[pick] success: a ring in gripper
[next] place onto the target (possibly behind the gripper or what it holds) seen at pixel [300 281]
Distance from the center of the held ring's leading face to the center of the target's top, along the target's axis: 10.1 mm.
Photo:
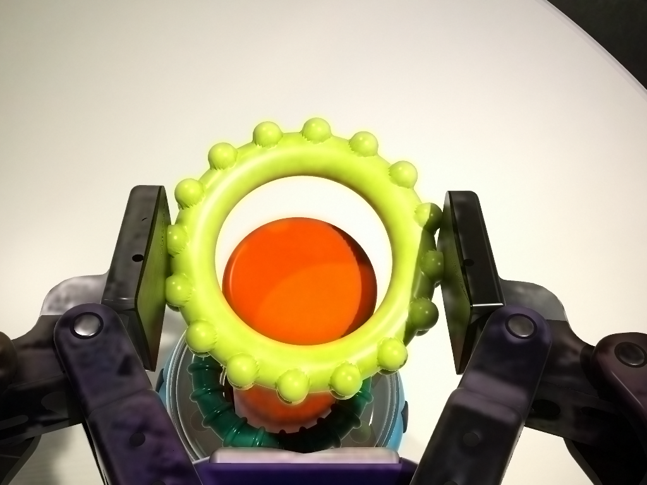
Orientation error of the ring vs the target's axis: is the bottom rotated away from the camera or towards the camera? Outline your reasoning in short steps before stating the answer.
If it were straight, the ring would be seen about 25° from end-on
It's seen about 13° from end-on
Its top leans 25 - 13 = 12° towards the camera, so its bottom points away from the camera
Final answer: Away

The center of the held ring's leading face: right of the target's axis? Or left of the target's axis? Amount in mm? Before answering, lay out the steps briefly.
Bottom at [303, 265], target at [300, 281]
Gap along the axis ≈ 10.1 mm
Pushed straight on, it lands at [301, 281]
Its miss has a component of 0.2 px right
Scale that way ≈ 3.91 px/mm
Offset = 0.2 / 3.91 = 0.1 mm
Final answer: 0.1 mm right
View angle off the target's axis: 24 degrees
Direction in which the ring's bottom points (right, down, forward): [-0.05, 0.26, 0.97]
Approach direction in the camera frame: [-0.09, 0.44, 0.89]
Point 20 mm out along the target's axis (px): [306, 247]
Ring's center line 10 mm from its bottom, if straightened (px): [306, 247]
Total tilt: 12 degrees
